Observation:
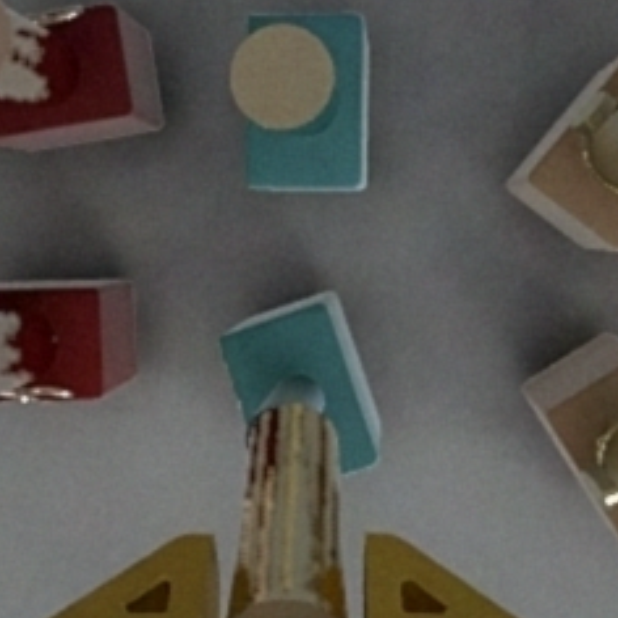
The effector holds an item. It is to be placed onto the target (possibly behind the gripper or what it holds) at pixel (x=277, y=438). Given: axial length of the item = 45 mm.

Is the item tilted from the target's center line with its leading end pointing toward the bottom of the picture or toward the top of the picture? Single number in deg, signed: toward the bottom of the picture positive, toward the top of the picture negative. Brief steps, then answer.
Leading end at (293, 443)
30 mm back along its center line: (288, 572)
If it were straight, that would be at (272, 490)
The difference has a component of 85.9 px toward the bottom of the picture
At about 8.49 px/mm, that's 85.9 / 8.49 = 10.1 mm
Its tail end leans asin(10.1 / 30) = 20° that way, so its leading end points toward the top of the picture
Answer: -20
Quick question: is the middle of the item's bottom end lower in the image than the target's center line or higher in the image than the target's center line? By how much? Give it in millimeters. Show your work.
Leading end at (293, 443), target at (277, 438)
Gap along the axis ≈ 4.2 mm
Pushed straight on, it lands at (296, 437)
Its miss has a component of 1.4 px toward the top of the picture
Scale that way ≈ 6.86 px/mm
Offset = 1.4 / 6.86 = 0.2 mm
Answer: higher, 0.2 mm
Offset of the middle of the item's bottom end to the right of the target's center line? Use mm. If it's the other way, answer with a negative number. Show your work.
Leading end at (293, 443), target at (277, 438)
Gap along the axis ≈ 4.2 mm
Pushed straight on, it lands at (296, 437)
Its miss has a component of 18.8 px to the right
Scale that way ≈ 6.87 px/mm
Offset = 18.8 / 6.87 = 2.7 mm
Answer: 2.7
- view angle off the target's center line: 12°
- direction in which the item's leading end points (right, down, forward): [0.04, -0.37, 0.93]
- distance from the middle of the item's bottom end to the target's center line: 2.7 mm
